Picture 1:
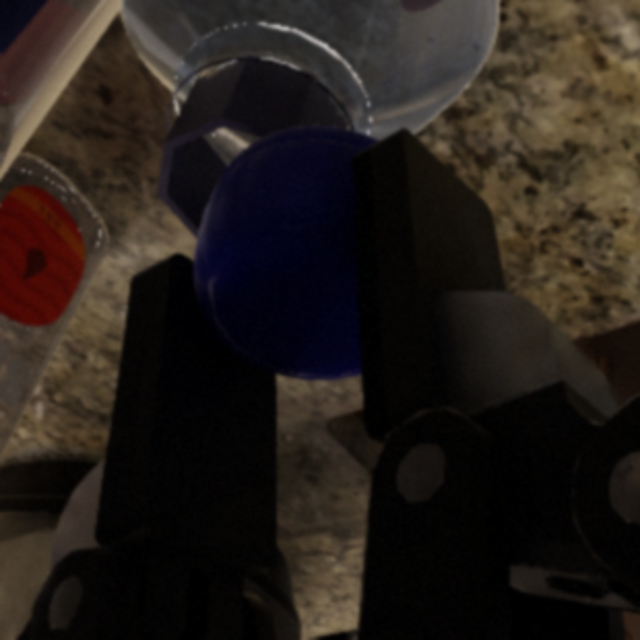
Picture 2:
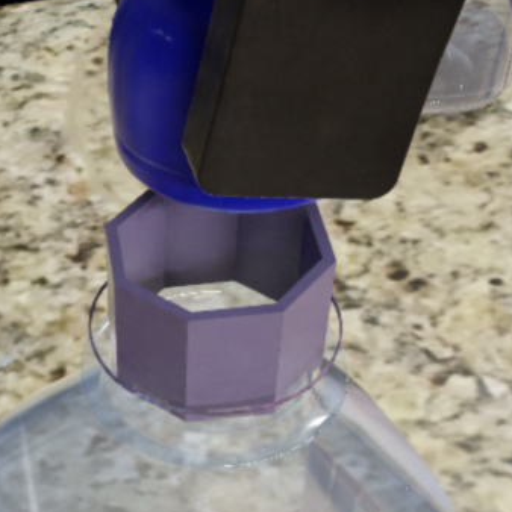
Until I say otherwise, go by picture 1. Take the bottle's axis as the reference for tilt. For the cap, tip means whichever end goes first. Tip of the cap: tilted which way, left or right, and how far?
1.5° to the left

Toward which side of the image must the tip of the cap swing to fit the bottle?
Right

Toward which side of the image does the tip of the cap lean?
Left

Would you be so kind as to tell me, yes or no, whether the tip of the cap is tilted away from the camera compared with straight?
Yes

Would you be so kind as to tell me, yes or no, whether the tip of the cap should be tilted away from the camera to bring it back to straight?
No

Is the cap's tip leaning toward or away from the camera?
It's leaning away from the camera.

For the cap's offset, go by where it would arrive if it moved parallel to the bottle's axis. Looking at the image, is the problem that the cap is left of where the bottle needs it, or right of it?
It's right of it.

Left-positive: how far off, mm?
-12.5 mm

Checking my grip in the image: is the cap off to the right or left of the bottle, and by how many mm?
Right, 12.5 mm

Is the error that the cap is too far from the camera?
No

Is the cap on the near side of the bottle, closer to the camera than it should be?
Yes
